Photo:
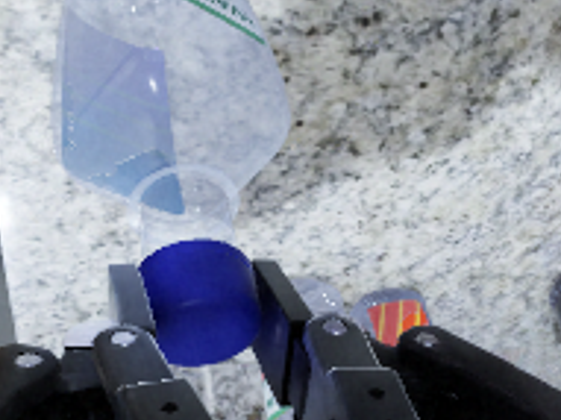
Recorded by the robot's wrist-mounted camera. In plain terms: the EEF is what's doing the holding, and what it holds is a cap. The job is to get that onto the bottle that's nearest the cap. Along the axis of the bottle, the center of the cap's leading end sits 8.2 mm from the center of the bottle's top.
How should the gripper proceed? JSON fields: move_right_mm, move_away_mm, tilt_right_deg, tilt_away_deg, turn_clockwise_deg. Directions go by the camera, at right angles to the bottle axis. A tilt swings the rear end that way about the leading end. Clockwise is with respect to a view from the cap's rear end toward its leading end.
{"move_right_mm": 0.2, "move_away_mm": -2.0, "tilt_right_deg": -1, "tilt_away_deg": 4, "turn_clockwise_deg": 0}
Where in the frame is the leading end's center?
(192, 279)
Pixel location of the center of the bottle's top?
(188, 249)
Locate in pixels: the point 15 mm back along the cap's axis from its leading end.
(200, 326)
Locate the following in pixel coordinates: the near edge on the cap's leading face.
(185, 238)
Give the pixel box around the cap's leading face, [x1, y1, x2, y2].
[131, 237, 252, 315]
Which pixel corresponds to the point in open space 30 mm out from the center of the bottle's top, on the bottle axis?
(203, 348)
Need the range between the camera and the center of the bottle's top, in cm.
17.5 cm
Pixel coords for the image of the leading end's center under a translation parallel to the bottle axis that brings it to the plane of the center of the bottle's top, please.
(188, 253)
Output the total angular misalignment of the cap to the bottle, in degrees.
4 degrees
